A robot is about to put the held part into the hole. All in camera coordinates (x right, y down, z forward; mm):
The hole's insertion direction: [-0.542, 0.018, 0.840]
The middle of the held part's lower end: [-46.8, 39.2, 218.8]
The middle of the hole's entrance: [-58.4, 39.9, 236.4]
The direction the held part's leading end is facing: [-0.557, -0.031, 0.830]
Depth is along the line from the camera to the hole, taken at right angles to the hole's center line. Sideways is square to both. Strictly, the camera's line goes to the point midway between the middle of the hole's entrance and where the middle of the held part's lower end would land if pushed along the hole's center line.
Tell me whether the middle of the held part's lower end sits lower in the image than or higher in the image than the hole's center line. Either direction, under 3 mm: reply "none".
none

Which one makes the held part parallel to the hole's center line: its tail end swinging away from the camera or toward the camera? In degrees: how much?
toward, 2.1°

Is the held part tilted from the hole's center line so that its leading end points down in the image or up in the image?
up
